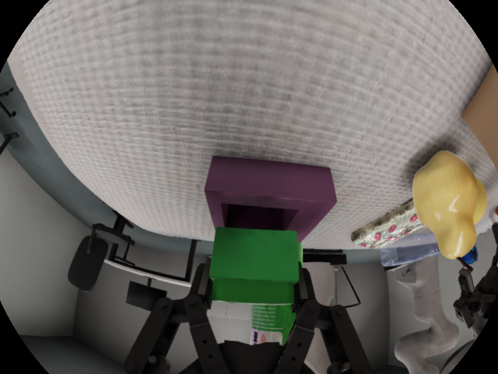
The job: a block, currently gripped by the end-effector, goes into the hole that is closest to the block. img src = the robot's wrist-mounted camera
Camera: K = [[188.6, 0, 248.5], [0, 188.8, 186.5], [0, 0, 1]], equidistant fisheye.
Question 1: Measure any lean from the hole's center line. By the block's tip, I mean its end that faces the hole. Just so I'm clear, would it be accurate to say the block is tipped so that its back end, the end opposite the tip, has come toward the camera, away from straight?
Yes
